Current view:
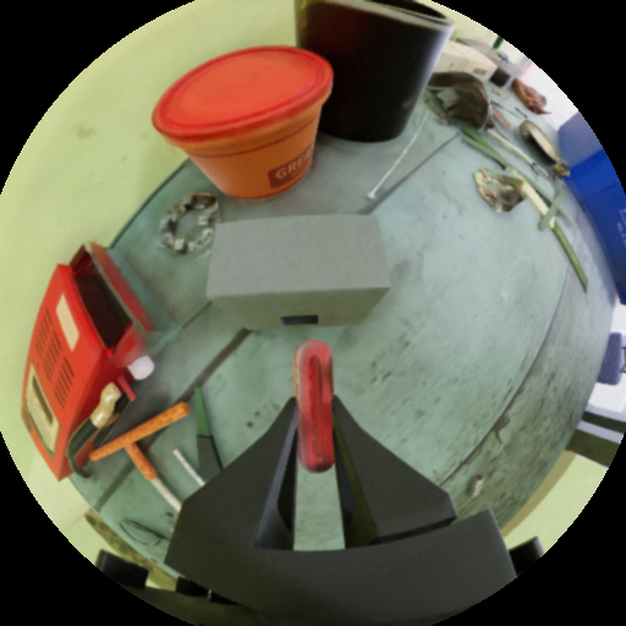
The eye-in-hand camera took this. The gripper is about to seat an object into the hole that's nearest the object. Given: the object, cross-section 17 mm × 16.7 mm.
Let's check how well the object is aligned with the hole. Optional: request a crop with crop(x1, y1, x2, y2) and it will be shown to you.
crop(210, 290, 430, 510)
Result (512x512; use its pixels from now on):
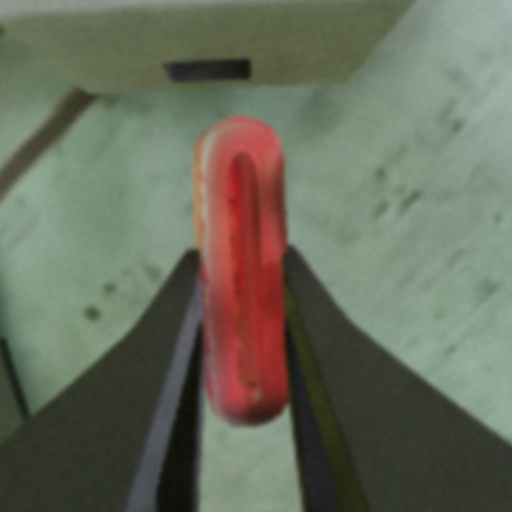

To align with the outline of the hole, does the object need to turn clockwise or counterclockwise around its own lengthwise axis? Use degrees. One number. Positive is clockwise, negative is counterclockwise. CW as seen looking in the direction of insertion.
-9

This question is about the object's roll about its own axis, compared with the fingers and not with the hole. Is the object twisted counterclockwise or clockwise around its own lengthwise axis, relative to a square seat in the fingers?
clockwise

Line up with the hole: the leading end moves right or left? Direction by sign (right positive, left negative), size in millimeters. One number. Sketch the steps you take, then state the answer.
Leading end at (234, 119), hole at (209, 71)
Gap along the axis ≈ 10.1 mm
Pushed straight in, it lands at (232, 72)
Its miss has a component of 22.6 px right
Scale that way ≈ 4.73 px/mm
Offset = 22.6 / 4.73 = 4.8 mm
Final answer: -4.8

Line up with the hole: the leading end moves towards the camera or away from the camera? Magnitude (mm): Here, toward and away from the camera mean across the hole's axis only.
Can't tell exactly from this view: somewhere between 10.0 mm towards and 1.0 mm away. I'd look again from closer, or from another side.

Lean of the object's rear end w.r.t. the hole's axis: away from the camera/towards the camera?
away

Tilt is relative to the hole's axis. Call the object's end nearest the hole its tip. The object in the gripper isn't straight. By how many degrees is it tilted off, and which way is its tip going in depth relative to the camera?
5°, tip toward the camera

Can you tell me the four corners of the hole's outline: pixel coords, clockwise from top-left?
(160, 62), (253, 58), (251, 79), (171, 82)

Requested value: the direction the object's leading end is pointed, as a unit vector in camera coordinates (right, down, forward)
[-0.04, -0.98, 0.19]

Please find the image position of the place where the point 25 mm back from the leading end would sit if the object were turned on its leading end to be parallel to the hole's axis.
(240, 239)
